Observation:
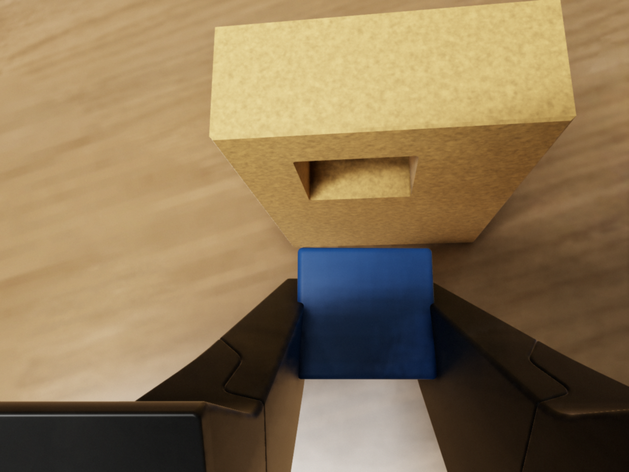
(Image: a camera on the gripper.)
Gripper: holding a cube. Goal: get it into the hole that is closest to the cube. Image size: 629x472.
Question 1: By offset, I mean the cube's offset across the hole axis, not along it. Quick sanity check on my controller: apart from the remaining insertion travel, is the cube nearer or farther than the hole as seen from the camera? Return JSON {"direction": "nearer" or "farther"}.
{"direction": "nearer"}
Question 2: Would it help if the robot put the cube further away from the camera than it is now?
Yes
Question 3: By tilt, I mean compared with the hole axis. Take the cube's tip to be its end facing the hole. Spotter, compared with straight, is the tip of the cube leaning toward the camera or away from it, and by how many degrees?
Toward the camera, 2°
